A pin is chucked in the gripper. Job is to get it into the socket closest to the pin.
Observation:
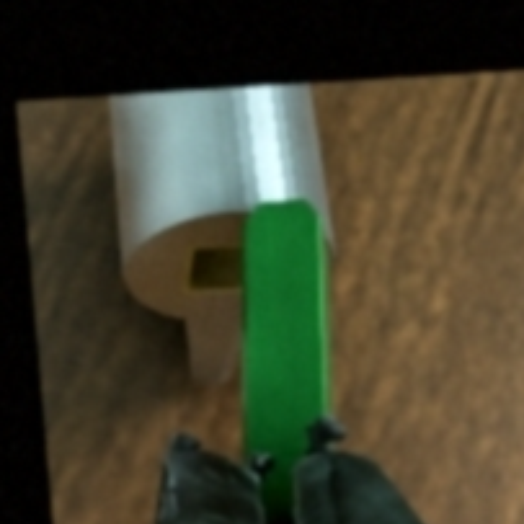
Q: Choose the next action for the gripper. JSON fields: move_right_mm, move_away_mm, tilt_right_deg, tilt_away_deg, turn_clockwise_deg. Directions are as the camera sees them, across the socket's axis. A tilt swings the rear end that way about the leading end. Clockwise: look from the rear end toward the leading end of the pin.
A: {"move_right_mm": -5.1, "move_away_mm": 13.1, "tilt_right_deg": 6, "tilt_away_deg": 0, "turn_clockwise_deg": 14}

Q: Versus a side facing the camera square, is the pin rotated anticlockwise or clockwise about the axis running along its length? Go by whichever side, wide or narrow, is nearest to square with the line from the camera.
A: anticlockwise
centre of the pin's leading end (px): (285, 211)
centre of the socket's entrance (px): (230, 268)
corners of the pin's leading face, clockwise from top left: (248, 196), (313, 190), (321, 225), (258, 230)
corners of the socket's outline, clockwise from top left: (193, 248), (273, 245), (265, 287), (188, 290)
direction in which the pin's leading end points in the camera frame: [-0.05, -0.84, 0.53]
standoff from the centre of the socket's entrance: 3 mm
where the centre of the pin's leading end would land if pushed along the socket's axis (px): (280, 176)
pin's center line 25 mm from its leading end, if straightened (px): (325, 502)
